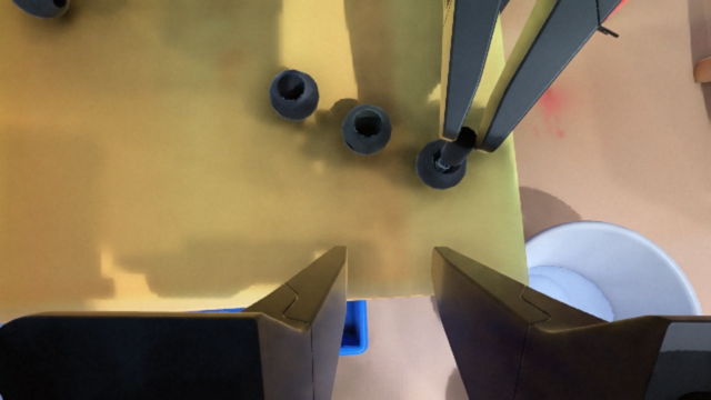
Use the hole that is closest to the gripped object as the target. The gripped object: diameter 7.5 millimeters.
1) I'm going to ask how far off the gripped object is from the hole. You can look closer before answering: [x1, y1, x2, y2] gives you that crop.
[390, 100, 510, 220]
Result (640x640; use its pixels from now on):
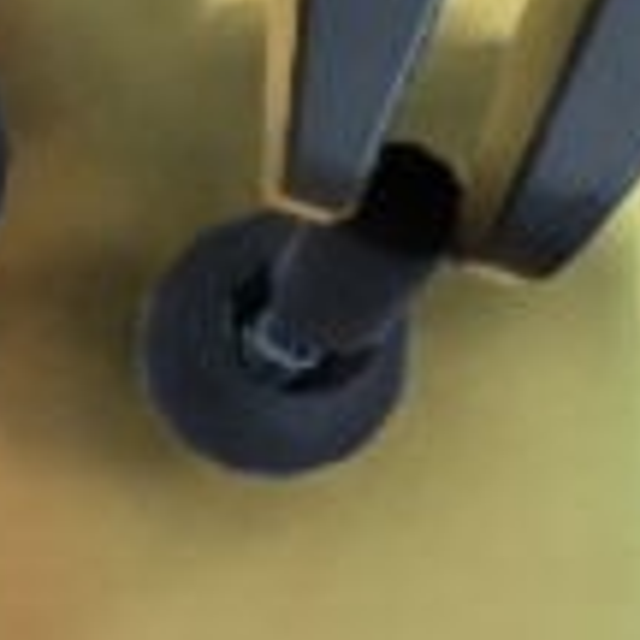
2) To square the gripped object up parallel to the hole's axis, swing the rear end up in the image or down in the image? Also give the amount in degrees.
11.9° down
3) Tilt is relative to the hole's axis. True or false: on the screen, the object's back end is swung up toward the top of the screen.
True
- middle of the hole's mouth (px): (303, 320)
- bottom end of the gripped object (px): (332, 297)
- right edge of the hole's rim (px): (375, 321)
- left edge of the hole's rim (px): (230, 320)
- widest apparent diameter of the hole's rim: 145 px
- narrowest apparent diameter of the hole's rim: 140 px
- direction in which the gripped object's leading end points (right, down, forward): [-0.02, 0.30, 0.95]
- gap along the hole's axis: 5.2 mm
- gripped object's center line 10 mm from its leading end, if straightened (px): (386, 257)
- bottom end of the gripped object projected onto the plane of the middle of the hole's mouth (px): (307, 316)
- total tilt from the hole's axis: 11.9°
